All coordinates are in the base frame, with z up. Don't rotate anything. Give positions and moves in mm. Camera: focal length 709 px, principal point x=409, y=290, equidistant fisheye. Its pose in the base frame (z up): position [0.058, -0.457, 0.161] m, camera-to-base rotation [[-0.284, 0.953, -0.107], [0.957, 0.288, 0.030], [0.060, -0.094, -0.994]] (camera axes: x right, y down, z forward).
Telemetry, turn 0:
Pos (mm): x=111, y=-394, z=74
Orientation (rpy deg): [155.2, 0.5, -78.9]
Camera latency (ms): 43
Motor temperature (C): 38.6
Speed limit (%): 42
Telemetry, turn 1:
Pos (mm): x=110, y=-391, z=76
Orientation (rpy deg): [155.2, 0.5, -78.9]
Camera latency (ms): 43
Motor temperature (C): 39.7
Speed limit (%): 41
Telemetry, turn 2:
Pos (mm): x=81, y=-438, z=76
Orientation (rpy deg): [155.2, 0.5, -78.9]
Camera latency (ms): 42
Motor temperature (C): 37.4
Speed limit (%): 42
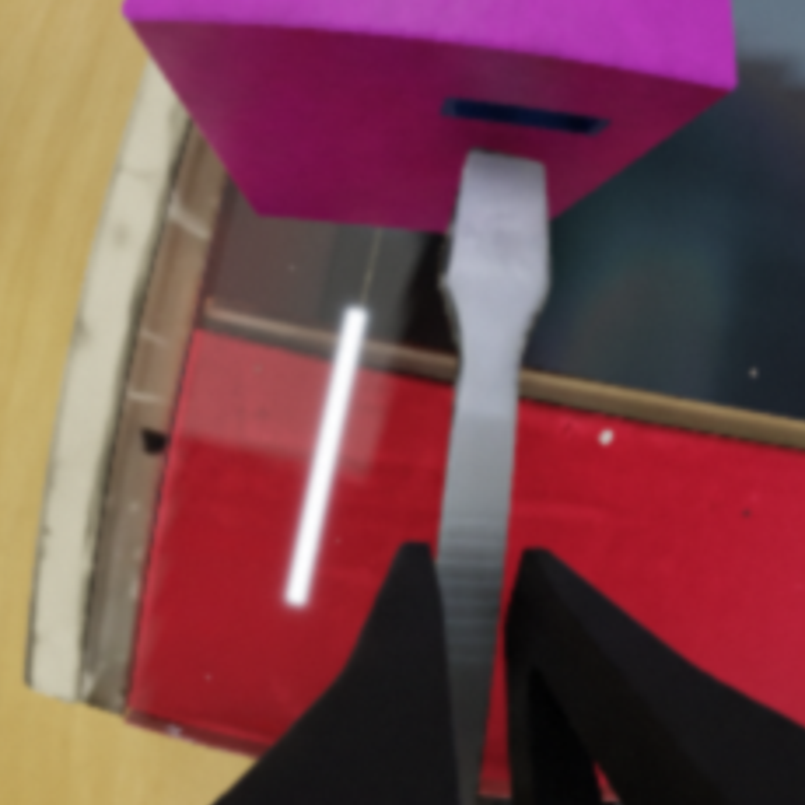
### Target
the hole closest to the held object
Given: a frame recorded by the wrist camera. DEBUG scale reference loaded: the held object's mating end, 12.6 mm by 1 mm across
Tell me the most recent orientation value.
[155.2, 0.5, -78.9]
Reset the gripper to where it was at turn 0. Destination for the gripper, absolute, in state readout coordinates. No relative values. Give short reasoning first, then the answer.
Now at x=81, y=-438, z=76
Move by x=30, y=44, z=-2
x: 81 + 30 = 111
y: -438 + 44 = -394
z: 76 - 2 = 74
=> x=111, y=-394, z=74
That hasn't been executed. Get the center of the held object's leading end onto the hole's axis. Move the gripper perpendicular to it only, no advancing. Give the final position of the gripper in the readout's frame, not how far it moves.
x=81, y=-437, z=83
